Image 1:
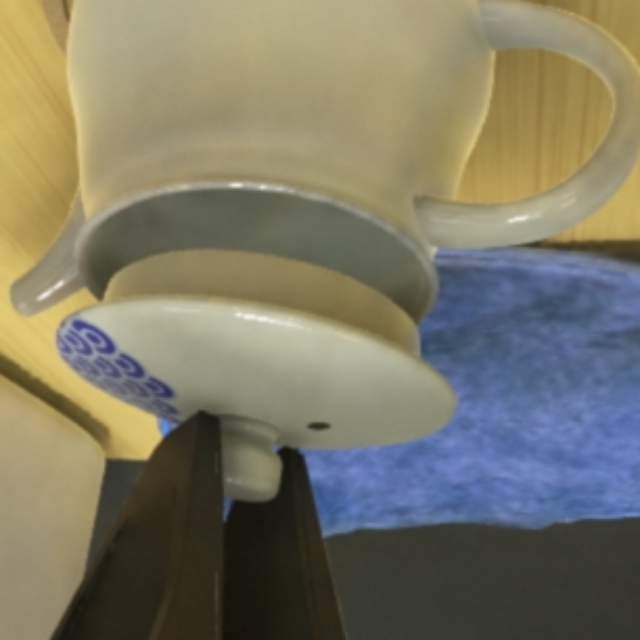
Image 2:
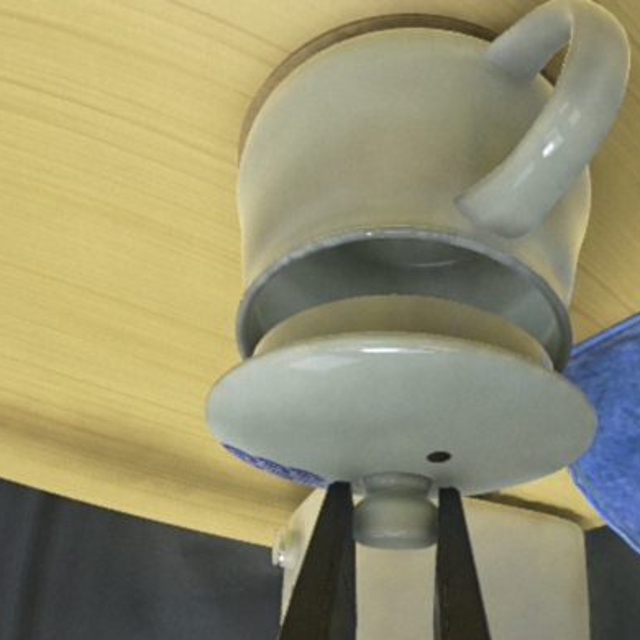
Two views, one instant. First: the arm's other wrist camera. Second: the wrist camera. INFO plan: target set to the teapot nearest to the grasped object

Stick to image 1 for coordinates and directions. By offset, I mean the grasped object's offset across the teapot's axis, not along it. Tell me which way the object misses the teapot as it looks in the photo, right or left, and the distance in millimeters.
Right, 2.0 millimeters

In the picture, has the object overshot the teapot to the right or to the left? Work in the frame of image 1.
It has overshot to the right.

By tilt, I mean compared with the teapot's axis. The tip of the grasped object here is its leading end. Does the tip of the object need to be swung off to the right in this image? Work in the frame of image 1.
No.

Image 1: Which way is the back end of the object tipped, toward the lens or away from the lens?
Away from the lens

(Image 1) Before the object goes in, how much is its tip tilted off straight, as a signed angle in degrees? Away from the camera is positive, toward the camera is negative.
-4°

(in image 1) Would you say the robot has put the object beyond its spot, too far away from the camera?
No
